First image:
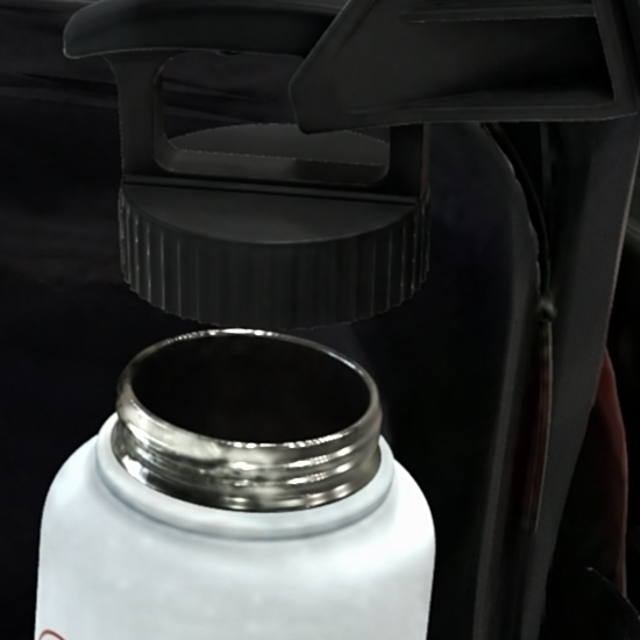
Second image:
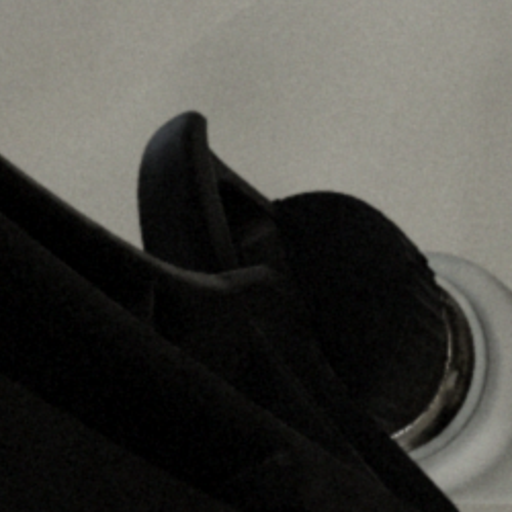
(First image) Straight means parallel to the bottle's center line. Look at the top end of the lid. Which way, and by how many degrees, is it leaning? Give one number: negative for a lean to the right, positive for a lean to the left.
+4°
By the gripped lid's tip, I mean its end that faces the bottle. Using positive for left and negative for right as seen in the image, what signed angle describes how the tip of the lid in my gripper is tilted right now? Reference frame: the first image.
-4°
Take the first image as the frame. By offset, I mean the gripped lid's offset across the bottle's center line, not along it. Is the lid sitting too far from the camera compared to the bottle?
Yes
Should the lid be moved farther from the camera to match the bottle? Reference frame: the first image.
No
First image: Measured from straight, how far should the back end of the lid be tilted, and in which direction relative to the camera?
2°, toward the camera
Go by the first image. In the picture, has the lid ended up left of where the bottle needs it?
No
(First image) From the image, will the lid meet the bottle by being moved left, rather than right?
Yes
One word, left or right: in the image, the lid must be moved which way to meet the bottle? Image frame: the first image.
left
